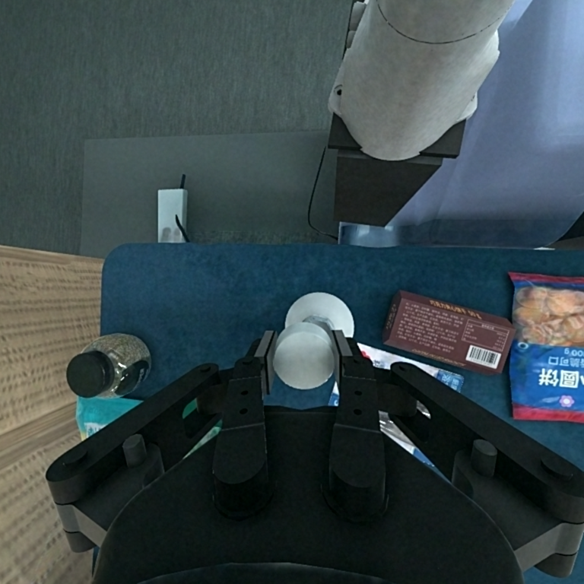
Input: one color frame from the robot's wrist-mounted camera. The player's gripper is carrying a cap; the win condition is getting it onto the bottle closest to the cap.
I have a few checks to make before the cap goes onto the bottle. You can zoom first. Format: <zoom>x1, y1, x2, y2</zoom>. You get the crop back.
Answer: <zoom>240, 290, 340, 390</zoom>
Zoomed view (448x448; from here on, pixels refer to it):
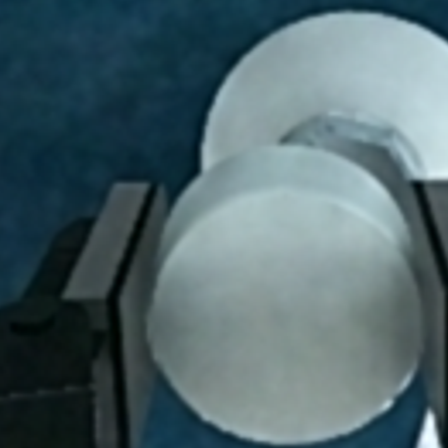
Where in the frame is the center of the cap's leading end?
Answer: (285, 265)
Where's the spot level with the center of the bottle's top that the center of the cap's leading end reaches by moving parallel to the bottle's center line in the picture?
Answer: (308, 209)
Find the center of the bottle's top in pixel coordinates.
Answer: (340, 209)
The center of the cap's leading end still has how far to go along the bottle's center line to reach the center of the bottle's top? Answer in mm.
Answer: Unclear when looking along the axis: probably 24 to 44 mm. A side view would settle it.
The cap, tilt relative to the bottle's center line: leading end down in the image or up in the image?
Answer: Up
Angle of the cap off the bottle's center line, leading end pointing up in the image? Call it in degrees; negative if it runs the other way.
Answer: +10
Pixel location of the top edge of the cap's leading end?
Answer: (285, 144)
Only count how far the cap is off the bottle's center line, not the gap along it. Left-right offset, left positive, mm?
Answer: 5.6 mm
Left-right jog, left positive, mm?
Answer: -5.6 mm
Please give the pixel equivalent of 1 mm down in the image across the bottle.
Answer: 5.6
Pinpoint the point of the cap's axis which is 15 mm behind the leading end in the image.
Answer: (286, 314)
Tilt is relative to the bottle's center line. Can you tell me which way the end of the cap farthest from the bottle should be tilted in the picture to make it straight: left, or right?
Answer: Left
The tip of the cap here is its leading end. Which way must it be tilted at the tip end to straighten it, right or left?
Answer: right
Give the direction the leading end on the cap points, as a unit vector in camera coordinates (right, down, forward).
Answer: [0.05, -0.19, 0.98]
